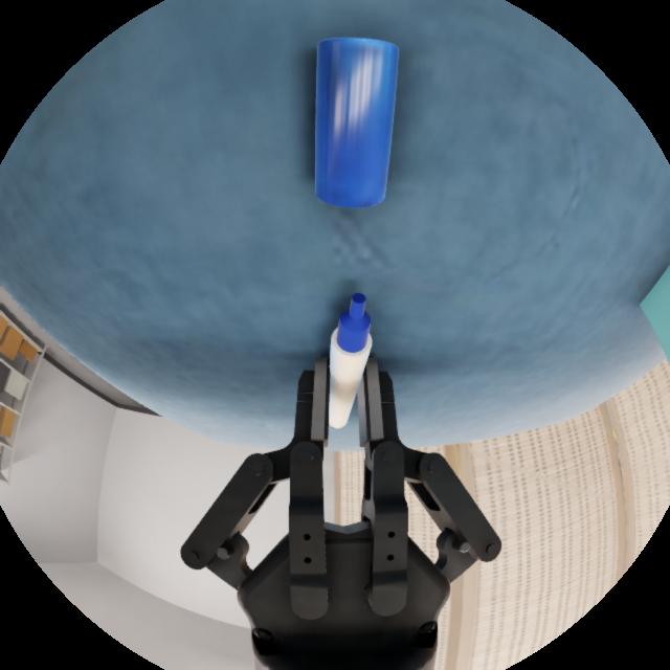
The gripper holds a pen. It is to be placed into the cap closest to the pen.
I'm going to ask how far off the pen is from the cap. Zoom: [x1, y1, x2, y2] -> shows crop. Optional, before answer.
[250, 120, 520, 390]
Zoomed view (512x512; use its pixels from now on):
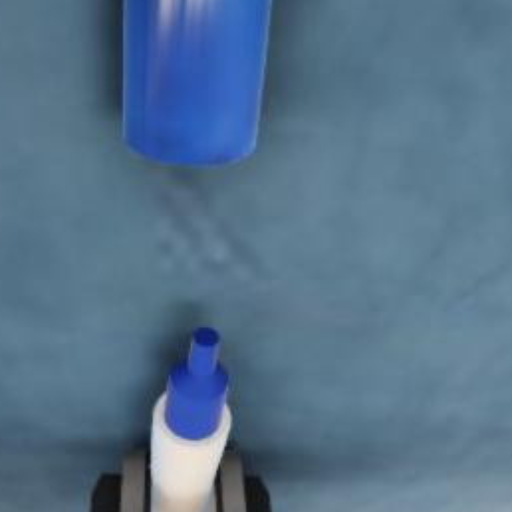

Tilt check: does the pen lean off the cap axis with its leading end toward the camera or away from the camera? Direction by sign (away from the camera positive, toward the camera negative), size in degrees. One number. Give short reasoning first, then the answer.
Leading end at (206, 336)
50 mm back along its center line: (181, 478)
If it were straight, that would be at (185, 479)
The difference has a component of 0.9 px away from the camera
At about 3.81 px/mm, that's 0.9 / 3.81 = 0.2 mm
Its back end leans asin(0.2 / 50) = 0° that way
Answer: 0

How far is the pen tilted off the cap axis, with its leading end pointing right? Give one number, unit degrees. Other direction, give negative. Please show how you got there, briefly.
Leading end at (206, 336)
50 mm back along its center line: (181, 478)
If it were straight, that would be at (185, 479)
The difference has a component of 4.5 px left
At about 4.24 px/mm, that's 4.5 / 4.24 = 1.1 mm
Its back end leans asin(1.1 / 50) = 1° that way, so its leading end points right
Answer: +1

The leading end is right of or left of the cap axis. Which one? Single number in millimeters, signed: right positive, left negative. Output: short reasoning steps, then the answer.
Leading end at (206, 336), cap at (189, 136)
Gap along the axis ≈ 31.9 mm
Pushed straight in, it lands at (230, 141)
Its miss has a component of 41.7 px right
Scale that way ≈ 9.38 px/mm
Offset = 41.7 / 9.38 = 4.4 mm
Answer: +4.4

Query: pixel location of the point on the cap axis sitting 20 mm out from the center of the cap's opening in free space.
(180, 273)

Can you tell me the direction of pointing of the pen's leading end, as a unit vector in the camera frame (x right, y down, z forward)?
[0.04, -0.55, -0.83]

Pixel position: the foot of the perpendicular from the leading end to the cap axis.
(176, 332)
